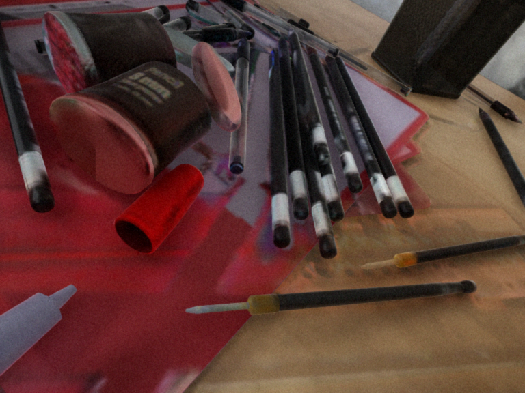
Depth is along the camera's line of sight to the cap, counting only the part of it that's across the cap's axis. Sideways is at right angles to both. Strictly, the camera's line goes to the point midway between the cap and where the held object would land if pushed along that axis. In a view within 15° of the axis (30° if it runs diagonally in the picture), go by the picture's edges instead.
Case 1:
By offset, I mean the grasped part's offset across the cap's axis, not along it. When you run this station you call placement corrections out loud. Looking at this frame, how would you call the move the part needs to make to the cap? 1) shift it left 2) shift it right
2

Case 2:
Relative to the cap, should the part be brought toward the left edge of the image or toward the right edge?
It should be brought toward the right edge.

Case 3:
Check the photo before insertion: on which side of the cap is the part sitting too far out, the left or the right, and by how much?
The left, 2.1 mm

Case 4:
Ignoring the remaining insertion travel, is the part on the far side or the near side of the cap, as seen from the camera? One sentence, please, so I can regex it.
It is on the near side.

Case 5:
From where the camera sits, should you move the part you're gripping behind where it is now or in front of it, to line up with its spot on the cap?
Behind

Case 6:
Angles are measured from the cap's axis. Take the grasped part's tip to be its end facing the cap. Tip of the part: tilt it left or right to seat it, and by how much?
Left by 9°
